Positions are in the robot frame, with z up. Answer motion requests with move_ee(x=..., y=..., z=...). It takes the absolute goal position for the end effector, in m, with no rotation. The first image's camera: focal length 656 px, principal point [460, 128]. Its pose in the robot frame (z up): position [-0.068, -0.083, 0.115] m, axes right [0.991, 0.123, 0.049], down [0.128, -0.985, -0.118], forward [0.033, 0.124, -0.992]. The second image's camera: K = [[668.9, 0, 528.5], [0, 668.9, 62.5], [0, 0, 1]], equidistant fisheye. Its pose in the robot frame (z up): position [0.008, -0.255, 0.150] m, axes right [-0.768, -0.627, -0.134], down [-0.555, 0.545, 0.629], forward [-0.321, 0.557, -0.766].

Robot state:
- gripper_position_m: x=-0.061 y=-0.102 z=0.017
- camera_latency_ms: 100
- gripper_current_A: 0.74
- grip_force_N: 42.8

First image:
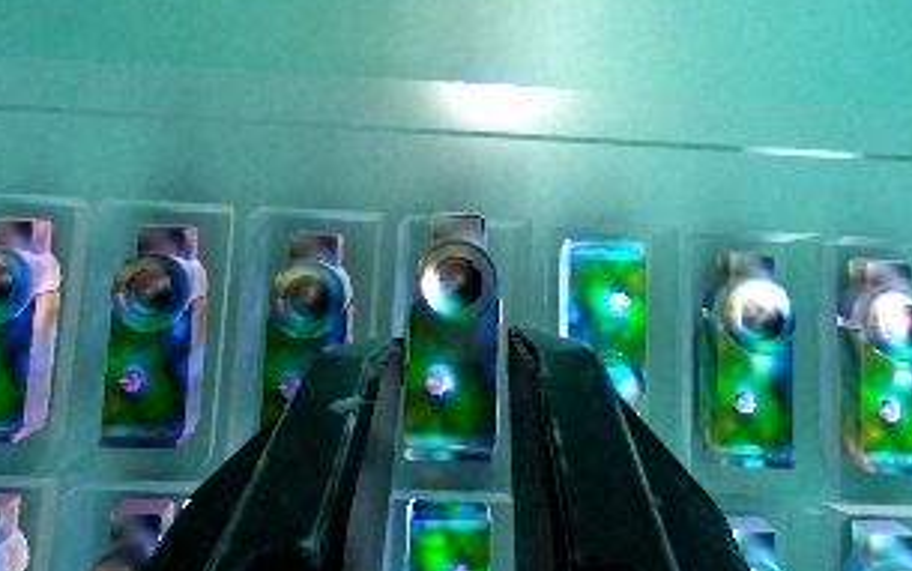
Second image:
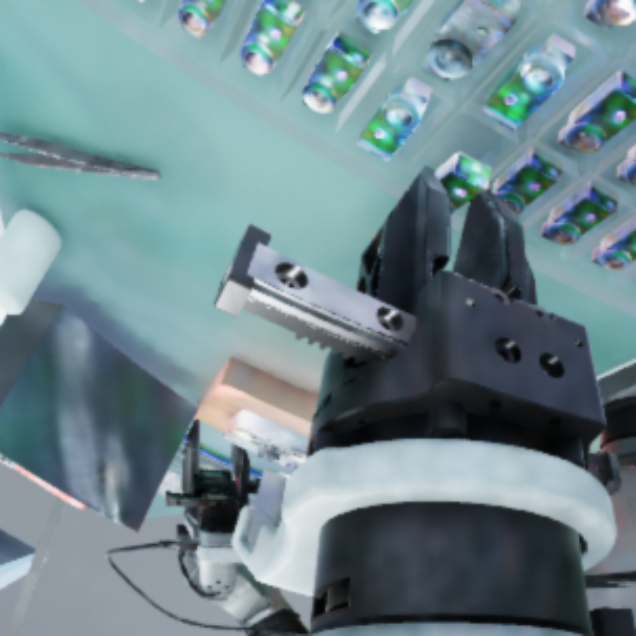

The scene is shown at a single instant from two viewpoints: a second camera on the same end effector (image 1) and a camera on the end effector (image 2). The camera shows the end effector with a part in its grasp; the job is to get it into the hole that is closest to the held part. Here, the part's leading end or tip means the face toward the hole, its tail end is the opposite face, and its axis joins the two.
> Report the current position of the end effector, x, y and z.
x=-0.061 y=-0.102 z=0.017

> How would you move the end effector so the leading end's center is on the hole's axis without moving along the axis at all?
move_ee(x=-0.060, y=-0.106, z=0.017)
